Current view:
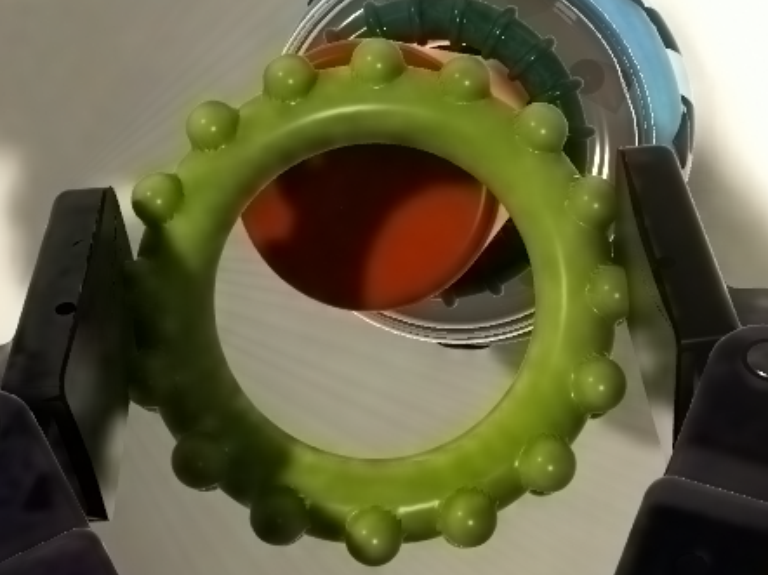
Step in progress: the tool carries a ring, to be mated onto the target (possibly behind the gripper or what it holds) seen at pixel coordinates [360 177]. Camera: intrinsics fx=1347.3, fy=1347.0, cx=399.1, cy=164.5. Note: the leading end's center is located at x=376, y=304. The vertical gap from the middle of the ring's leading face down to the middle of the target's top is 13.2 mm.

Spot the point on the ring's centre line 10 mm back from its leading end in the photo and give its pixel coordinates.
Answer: x=374, y=293
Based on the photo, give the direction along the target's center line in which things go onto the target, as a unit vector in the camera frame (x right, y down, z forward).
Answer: [0.18, -0.07, 0.98]
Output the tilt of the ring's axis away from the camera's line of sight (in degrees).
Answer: 8
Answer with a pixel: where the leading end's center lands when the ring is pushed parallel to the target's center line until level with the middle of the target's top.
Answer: x=394, y=288
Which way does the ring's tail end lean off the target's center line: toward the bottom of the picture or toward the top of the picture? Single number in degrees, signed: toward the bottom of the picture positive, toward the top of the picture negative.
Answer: -18
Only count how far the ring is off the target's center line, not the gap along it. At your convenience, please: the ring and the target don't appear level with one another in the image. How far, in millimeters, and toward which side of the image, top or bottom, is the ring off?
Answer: Toward the bottom, 16.1 mm
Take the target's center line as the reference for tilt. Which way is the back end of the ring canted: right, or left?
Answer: It's canted right.
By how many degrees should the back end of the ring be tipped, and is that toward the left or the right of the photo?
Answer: 10°, toward the left.
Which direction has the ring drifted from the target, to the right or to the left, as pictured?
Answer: It has drifted to the right.
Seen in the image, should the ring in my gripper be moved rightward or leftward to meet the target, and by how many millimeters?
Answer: Leftward, 5.0 mm
